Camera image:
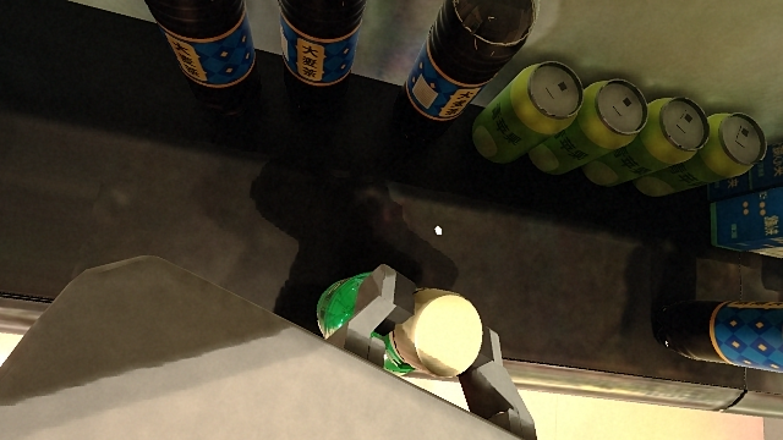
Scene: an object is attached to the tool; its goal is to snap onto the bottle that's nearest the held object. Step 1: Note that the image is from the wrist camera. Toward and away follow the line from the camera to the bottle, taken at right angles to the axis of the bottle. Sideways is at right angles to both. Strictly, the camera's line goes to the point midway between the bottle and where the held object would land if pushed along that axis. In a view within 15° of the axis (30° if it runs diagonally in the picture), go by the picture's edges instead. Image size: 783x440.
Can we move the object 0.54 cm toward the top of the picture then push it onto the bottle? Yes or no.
No. That move goes the wrong way. Tilt the object's back end 13° to the near side, pivoting on its leading end. Shift the object 0.54 cm toward the bottom of the picture. Then guide it straight on.
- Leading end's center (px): (424, 327)
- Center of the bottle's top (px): (414, 338)
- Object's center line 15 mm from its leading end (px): (444, 333)
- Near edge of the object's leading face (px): (390, 316)
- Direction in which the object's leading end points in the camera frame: [-0.42, 0.09, 0.90]
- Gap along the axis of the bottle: 0.61 cm
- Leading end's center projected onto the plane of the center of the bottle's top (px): (419, 325)
